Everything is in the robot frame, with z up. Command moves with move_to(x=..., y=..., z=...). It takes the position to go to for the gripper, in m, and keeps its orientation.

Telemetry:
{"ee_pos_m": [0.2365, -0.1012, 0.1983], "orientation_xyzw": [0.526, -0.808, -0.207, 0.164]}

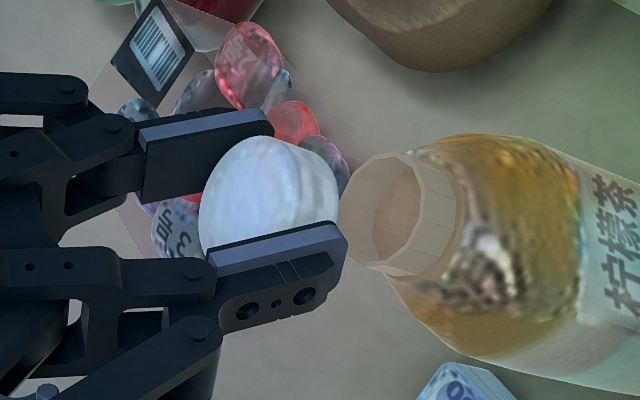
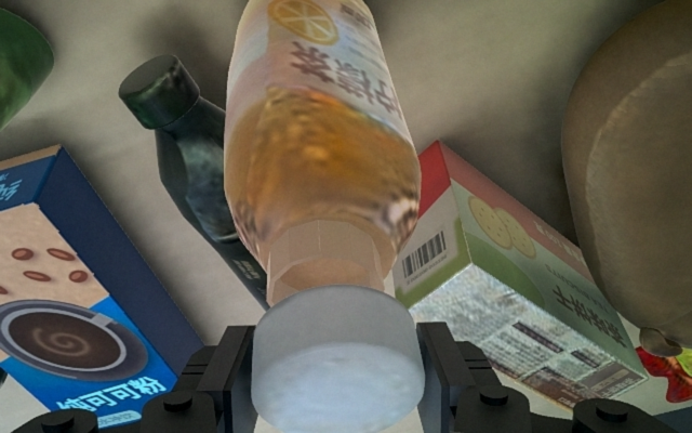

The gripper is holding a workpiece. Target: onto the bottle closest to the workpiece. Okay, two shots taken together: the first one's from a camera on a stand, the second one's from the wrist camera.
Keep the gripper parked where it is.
move_to(x=0.2365, y=-0.1012, z=0.1983)
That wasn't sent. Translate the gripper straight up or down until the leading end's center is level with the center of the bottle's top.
move_to(x=0.2365, y=-0.1012, z=0.1740)
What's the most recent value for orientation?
[0.526, -0.808, -0.207, 0.164]
